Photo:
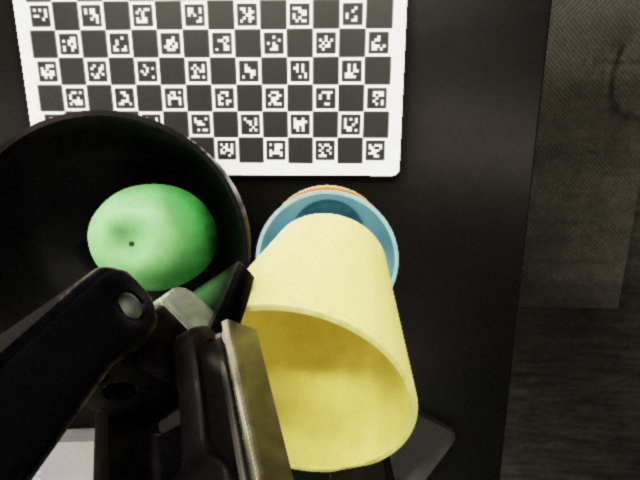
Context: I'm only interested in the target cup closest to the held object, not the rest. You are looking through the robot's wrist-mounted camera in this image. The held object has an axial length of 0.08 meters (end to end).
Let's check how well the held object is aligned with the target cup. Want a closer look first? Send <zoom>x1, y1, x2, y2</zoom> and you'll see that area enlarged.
<zoom>120, 130, 450, 460</zoom>
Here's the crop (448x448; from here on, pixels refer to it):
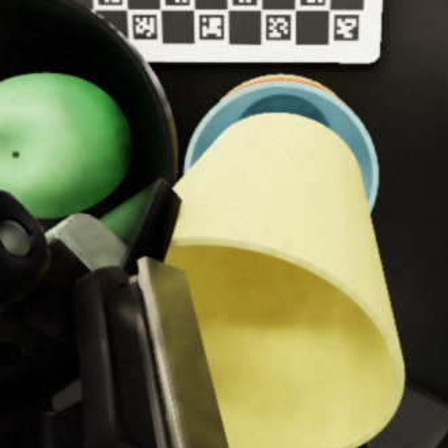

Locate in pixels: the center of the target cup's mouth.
[280, 179]

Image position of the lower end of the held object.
[282, 181]

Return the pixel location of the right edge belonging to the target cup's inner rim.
[372, 179]

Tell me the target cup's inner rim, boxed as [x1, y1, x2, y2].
[189, 88, 372, 264]

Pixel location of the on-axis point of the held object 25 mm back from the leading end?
[271, 223]

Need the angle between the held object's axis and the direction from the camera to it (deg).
34°

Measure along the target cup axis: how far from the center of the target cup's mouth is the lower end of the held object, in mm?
Hard to tell when looking along the axis: about 4 to 26 mm. A side view would help.

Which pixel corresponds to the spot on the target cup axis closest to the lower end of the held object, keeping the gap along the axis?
[280, 189]

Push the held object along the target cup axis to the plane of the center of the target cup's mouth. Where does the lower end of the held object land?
[283, 171]

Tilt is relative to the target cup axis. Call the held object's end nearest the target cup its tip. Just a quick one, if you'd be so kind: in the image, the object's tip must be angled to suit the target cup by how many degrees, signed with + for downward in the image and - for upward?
+18°

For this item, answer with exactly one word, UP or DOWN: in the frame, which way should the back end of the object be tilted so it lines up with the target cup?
UP

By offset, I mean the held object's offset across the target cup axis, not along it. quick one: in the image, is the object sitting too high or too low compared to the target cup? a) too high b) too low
a

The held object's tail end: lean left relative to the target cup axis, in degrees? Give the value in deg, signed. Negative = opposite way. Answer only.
8
